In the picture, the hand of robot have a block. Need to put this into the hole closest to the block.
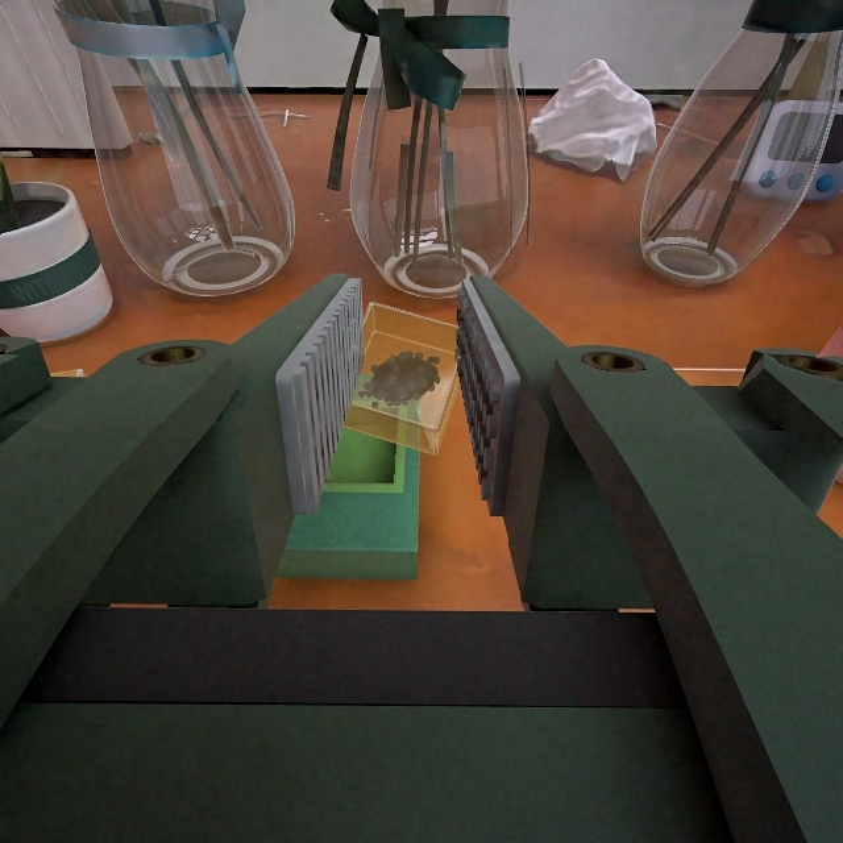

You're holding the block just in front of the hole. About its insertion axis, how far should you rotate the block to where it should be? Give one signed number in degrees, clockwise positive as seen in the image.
-16.9°

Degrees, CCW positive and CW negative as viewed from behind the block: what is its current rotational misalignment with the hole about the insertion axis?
-16.9°
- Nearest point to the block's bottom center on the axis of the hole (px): (340, 378)
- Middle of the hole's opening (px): (350, 442)
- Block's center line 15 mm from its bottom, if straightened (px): (402, 347)

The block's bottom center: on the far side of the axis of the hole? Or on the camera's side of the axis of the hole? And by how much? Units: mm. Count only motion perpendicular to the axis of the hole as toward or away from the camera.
Camera's side, 7.0 mm

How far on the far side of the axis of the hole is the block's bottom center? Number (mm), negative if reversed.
-7.0

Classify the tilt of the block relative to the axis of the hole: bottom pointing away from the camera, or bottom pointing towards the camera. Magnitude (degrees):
Away, 20.0°

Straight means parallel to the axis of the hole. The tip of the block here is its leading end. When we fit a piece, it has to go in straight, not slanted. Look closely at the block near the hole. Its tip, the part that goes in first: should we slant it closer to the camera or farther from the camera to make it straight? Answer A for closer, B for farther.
A

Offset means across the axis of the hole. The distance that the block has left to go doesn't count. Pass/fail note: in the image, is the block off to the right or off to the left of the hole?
Off to the right
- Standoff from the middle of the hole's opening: 28.3 mm
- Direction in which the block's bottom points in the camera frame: [-0.01, 0.38, 0.92]
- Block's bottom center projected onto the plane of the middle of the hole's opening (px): (405, 453)
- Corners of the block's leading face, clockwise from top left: (373, 330), (469, 357), (437, 457), (333, 424)
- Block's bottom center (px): (403, 389)

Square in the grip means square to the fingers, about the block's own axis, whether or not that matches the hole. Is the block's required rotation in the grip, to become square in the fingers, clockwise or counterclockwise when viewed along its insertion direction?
Counterclockwise

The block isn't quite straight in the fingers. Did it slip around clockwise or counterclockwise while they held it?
It slipped around clockwise, 17.4 degrees.
